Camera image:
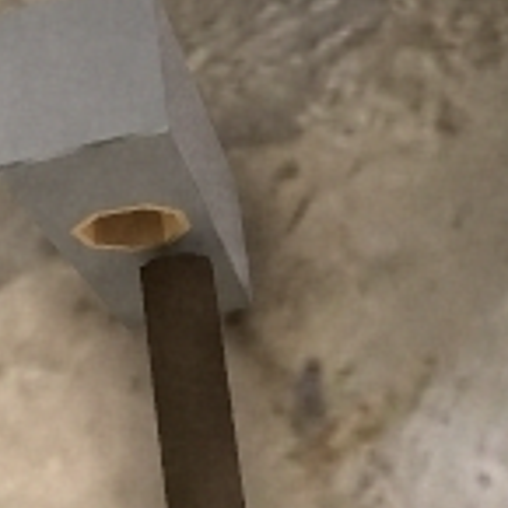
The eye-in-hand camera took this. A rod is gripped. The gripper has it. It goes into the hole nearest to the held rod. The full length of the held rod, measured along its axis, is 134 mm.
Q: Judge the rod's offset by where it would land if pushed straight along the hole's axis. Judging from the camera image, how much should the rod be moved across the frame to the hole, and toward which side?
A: 6.2 mm toward the left
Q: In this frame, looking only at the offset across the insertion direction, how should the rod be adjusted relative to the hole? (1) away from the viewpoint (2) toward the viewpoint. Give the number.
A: 2
